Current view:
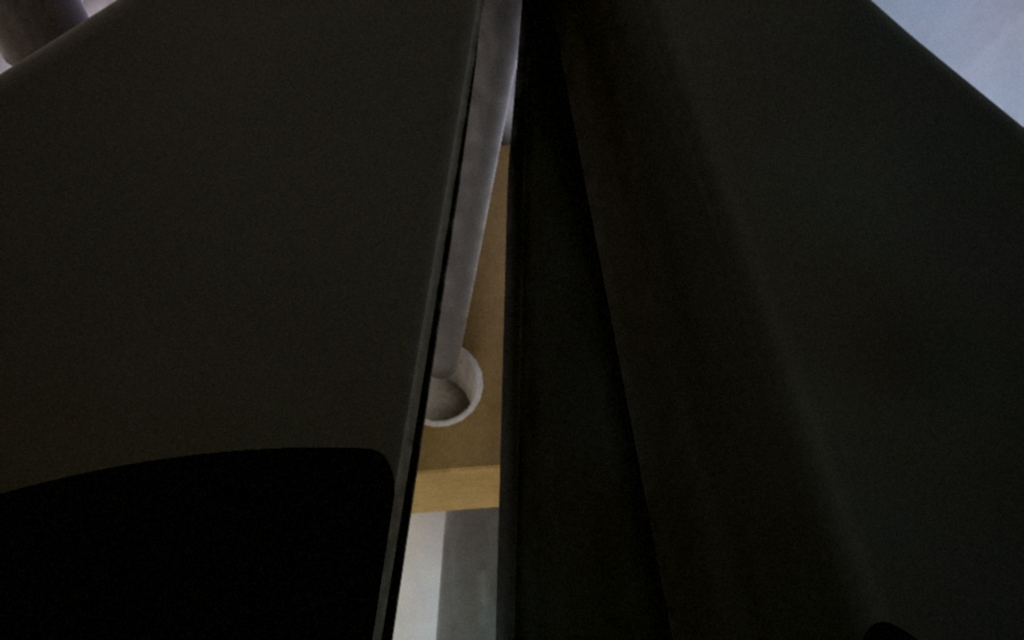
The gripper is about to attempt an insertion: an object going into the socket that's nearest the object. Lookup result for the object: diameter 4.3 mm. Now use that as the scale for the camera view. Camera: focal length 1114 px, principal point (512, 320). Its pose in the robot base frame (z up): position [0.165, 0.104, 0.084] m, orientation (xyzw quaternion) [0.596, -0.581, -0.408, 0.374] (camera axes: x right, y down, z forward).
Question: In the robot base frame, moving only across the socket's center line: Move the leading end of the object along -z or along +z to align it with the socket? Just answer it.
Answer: +z
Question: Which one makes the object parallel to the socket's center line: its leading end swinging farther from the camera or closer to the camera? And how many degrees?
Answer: Farther, 1°
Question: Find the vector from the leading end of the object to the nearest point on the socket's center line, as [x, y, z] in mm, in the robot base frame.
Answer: [0.0, 0.2, 2.3]
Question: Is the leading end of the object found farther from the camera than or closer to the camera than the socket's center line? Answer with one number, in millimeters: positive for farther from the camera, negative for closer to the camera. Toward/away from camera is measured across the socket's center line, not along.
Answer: 2
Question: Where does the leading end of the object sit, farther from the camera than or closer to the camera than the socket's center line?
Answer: Farther
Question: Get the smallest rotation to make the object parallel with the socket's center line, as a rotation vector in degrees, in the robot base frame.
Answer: [0, -1, 1]
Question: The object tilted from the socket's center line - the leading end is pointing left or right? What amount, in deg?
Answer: Left, 1°
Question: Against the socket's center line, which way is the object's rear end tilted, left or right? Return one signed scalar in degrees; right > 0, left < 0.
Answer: 1
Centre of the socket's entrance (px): (437, 382)
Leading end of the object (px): (440, 362)
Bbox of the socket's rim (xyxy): [396, 345, 477, 421]
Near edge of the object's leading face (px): (438, 379)
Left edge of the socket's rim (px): (396, 378)
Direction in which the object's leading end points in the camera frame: [-0.11, 0.40, 0.91]
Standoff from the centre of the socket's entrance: 1 mm
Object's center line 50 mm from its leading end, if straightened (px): (462, 151)
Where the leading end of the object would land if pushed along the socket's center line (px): (440, 365)
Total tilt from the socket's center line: 2°
